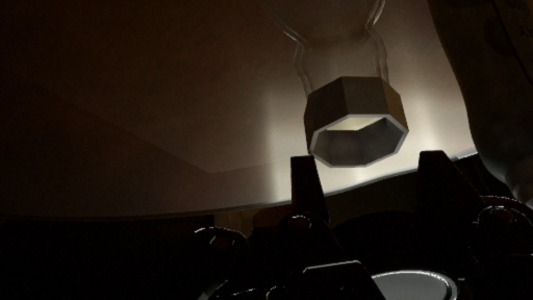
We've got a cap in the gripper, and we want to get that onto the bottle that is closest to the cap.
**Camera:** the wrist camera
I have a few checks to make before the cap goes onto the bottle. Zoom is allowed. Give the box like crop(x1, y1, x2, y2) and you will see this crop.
crop(230, 10, 520, 300)
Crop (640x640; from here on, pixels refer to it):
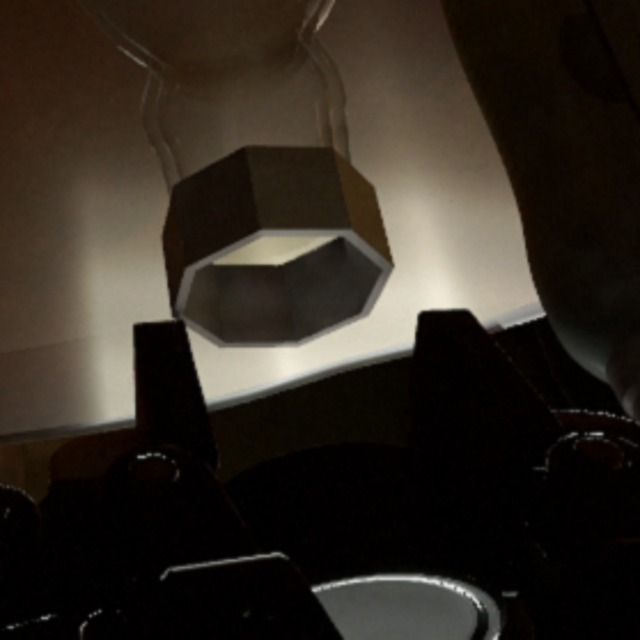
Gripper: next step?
Tilt the cap's back end 8° away from the viewer, pivoting on its leading end. Shift the cap 7 mm toward the viewer. Then guide it straight on.
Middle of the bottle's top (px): (281, 292)
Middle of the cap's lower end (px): (326, 519)
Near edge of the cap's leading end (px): (310, 441)
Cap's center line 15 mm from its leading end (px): (350, 629)
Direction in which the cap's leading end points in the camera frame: [-0.06, -0.75, 0.66]
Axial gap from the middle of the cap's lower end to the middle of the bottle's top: 30 mm
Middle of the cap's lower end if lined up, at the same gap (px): (320, 496)
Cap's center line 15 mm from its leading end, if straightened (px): (348, 636)
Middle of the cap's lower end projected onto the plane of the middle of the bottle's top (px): (288, 319)
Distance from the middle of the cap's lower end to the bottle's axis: 7 mm
